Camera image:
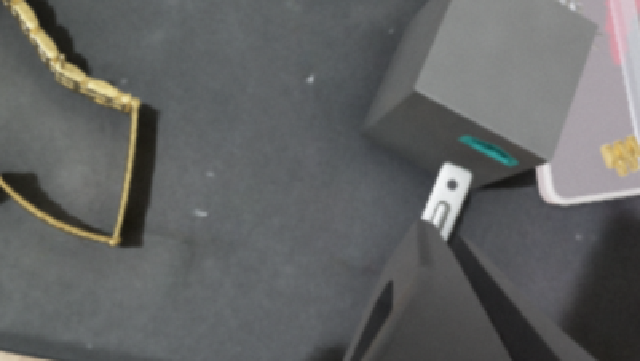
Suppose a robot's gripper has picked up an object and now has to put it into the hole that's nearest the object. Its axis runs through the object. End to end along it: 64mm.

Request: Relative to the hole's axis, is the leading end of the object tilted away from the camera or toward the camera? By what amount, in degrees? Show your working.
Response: Leading end at (459, 166)
10 mm back along its center line: (441, 211)
If it were straight, that would be at (442, 210)
The difference has a component of 1.7 px away from the camera
At about 1.27 px/mm, that's 1.7 / 1.27 = 1.3 mm
Its back end leans asin(1.3 / 10) = 7° that way, so its leading end points toward the camera
Final answer: Toward, 7 degrees
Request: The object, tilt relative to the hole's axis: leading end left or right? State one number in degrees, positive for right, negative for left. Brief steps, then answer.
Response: Leading end at (459, 166)
10 mm back along its center line: (441, 211)
If it were straight, that would be at (442, 210)
The difference has a component of 0.6 px left
At about 4.93 px/mm, that's 0.6 / 4.93 = 0.1 mm
Its back end leans asin(0.1 / 10) = 1° that way, so its leading end points right
Final answer: 1
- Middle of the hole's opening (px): (490, 150)
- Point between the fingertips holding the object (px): (427, 251)
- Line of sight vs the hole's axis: 69 degrees
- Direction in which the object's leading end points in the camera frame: [0.38, -0.91, 0.18]
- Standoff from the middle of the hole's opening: 6.0 mm
